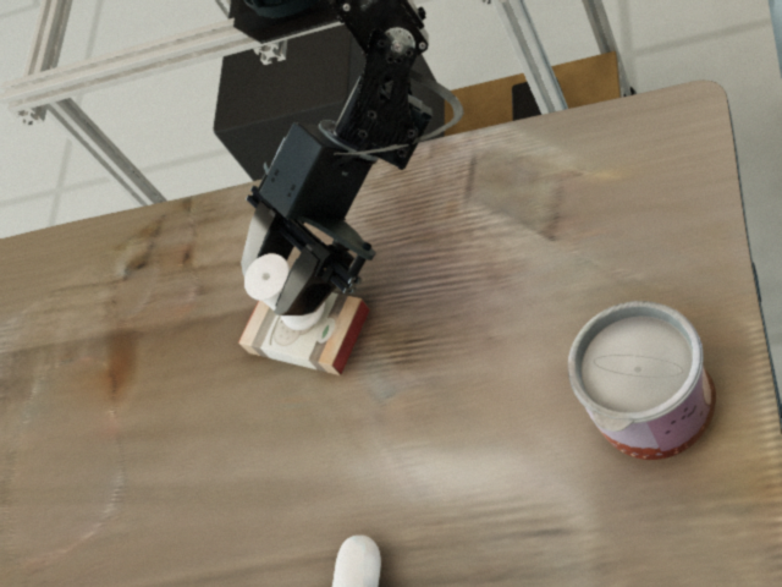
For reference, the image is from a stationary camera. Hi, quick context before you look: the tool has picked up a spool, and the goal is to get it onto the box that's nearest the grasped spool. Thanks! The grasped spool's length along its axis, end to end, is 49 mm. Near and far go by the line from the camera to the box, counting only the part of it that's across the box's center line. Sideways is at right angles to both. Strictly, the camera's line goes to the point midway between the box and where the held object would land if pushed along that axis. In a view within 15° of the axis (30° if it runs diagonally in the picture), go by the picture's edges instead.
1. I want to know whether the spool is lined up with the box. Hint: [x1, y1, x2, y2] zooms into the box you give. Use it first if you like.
[160, 120, 410, 370]
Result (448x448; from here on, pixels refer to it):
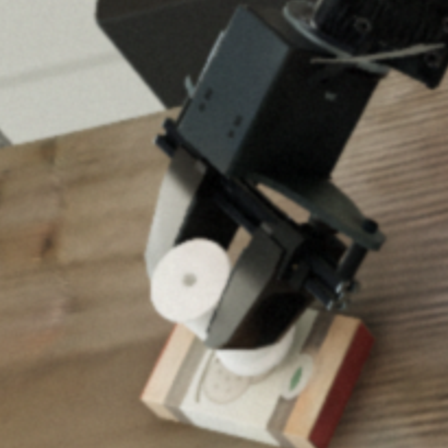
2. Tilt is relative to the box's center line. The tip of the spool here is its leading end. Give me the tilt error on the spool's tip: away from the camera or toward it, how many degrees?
Away from the camera, 3°
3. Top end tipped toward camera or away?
toward
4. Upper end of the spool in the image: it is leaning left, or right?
left
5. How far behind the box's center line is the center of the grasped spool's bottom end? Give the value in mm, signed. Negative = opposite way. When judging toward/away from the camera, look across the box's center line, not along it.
0.7
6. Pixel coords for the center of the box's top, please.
[247, 358]
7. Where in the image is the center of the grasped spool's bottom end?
[256, 336]
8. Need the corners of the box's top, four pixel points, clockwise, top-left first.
[192, 284], [360, 317], [306, 438], [136, 398]
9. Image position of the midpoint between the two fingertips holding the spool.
[204, 316]
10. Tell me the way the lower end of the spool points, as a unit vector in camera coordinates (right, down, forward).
[0.39, 0.40, 0.83]
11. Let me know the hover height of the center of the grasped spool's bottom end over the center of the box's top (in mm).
4.6 mm
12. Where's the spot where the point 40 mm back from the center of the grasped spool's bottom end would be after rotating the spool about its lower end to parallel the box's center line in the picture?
[205, 280]
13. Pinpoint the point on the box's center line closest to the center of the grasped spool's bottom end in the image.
[241, 352]
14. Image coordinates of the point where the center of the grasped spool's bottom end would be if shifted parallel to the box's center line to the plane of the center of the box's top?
[262, 343]
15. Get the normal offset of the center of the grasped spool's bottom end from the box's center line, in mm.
7.6 mm
